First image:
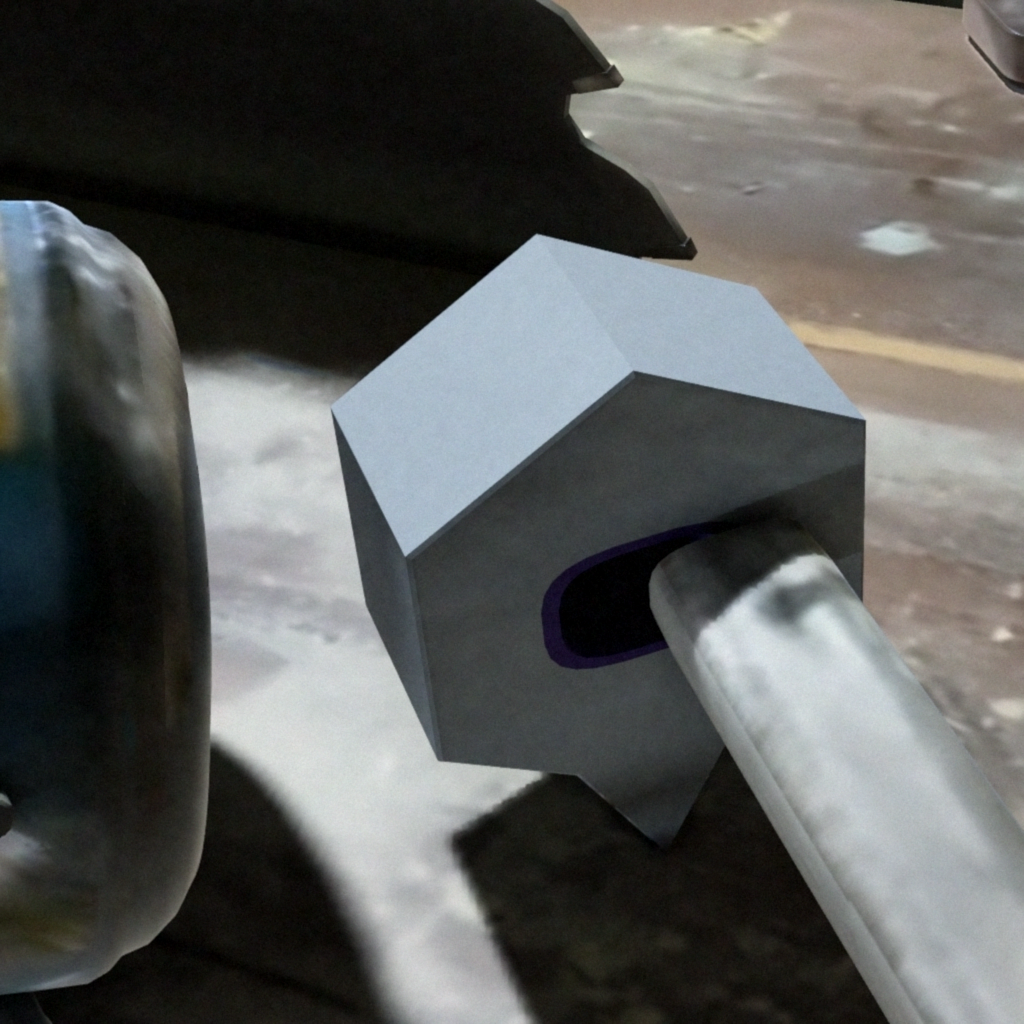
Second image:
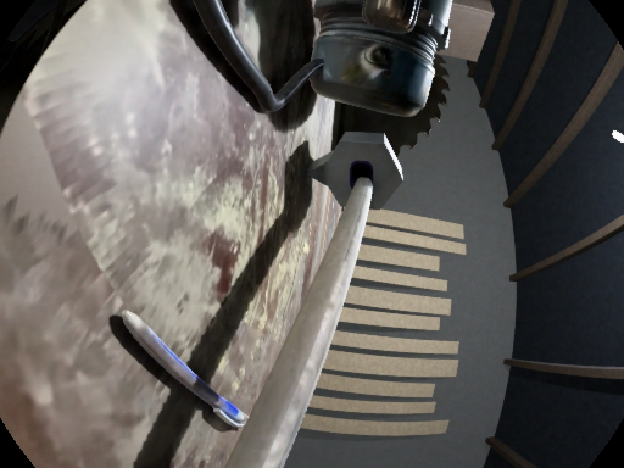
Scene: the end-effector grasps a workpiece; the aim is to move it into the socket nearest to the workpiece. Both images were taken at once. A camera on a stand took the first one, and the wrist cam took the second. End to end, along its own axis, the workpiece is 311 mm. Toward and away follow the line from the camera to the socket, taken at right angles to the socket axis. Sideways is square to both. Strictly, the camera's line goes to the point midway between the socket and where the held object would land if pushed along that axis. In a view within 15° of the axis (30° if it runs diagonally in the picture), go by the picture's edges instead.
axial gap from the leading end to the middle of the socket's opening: 2 mm
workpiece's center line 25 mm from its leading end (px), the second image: (360, 201)
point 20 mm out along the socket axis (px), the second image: (359, 185)
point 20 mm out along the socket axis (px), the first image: (703, 682)

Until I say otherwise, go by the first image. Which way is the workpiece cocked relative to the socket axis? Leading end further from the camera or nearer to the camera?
nearer
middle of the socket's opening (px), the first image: (649, 596)
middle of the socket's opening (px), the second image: (361, 177)
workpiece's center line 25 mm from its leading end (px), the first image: (801, 682)
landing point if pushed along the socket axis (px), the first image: (719, 558)
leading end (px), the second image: (364, 188)
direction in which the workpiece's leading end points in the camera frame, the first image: [-0.35, -0.62, 0.70]
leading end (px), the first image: (726, 567)
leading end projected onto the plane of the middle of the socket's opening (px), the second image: (364, 187)

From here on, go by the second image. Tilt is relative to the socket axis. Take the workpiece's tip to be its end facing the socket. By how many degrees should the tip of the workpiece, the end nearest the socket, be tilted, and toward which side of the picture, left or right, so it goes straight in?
4° to the left

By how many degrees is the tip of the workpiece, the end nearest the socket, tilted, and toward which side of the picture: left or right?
4° to the right
